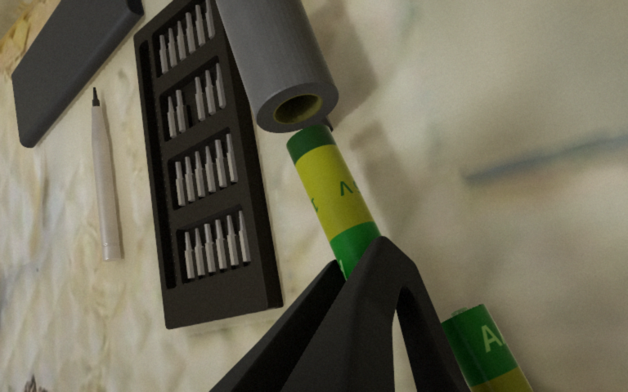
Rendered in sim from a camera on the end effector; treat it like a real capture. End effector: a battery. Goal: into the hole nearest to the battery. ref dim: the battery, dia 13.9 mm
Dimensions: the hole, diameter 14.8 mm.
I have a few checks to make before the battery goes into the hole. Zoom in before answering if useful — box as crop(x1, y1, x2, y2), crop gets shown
crop(220, 70, 460, 310)
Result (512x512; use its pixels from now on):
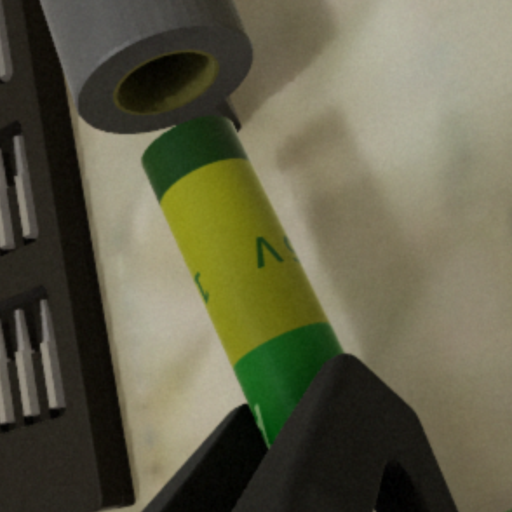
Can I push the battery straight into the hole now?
No. Swing the battery's rear end 4° left, pivoting on its leading end. Shift the battery 2.3 mm to the far side. Then guide it straight in.
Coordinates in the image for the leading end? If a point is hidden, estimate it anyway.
(186, 143)
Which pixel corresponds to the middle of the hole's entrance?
(166, 83)
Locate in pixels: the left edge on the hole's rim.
(118, 101)
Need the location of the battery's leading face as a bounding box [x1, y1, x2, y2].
[140, 113, 232, 172]
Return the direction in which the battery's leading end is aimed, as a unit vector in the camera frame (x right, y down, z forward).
[-0.39, -0.86, 0.33]
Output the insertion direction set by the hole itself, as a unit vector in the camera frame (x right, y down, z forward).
[-0.32, -0.89, 0.33]
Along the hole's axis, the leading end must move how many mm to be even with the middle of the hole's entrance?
11.3 mm
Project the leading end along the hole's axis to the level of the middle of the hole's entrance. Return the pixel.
(162, 76)
